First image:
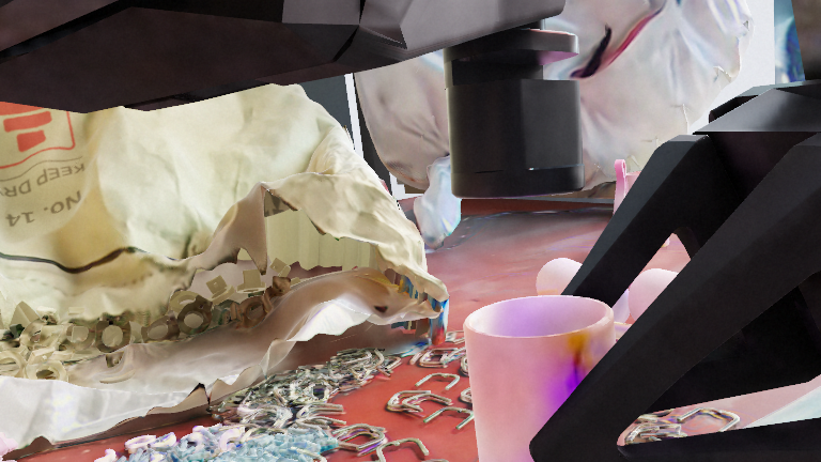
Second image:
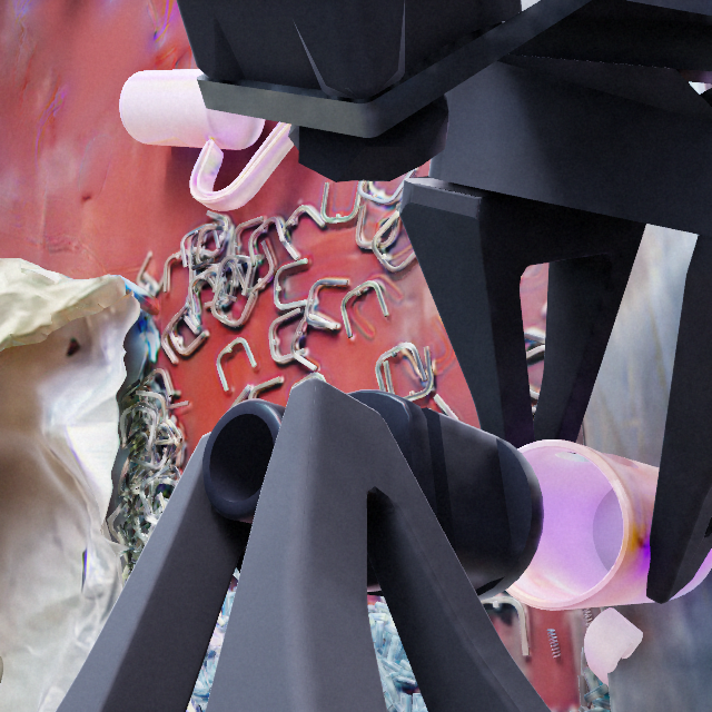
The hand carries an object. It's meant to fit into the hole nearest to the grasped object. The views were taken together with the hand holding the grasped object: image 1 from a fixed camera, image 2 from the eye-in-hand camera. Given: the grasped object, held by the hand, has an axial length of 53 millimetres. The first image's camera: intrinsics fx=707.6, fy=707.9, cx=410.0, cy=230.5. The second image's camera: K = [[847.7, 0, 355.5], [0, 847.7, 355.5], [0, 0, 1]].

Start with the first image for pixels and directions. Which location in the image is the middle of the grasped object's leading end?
(517, 193)
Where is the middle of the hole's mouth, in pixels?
(536, 314)
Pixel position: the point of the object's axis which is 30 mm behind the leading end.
(509, 46)
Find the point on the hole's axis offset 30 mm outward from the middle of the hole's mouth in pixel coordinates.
(522, 172)
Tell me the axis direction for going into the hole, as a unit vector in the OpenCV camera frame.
[0.13, 0.98, 0.15]
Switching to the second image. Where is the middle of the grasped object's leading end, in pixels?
(469, 515)
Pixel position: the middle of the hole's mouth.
(548, 522)
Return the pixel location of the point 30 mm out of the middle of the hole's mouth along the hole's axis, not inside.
(468, 514)
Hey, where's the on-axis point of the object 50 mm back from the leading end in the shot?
(256, 461)
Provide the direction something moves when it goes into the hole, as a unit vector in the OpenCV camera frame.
[0.60, 0.20, 0.78]
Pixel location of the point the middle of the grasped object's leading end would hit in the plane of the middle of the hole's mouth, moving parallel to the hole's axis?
(536, 522)
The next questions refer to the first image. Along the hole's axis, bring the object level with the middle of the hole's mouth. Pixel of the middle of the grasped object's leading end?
(530, 313)
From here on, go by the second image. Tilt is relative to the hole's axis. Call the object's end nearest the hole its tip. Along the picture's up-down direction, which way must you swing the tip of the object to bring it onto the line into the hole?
Upward
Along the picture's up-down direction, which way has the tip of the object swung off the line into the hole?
Downward
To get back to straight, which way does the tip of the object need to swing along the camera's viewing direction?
Away from the camera
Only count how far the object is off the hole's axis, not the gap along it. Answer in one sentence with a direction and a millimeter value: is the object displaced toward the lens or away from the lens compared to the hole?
It is displaced 2.2 mm away from the lens.
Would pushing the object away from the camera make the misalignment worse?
Yes
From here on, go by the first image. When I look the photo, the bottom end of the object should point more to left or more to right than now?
right
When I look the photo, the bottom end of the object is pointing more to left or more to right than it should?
left
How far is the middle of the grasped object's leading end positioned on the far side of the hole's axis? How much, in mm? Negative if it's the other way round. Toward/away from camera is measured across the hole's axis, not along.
1.8
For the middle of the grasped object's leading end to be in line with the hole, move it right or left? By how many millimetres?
right, 1.3 mm
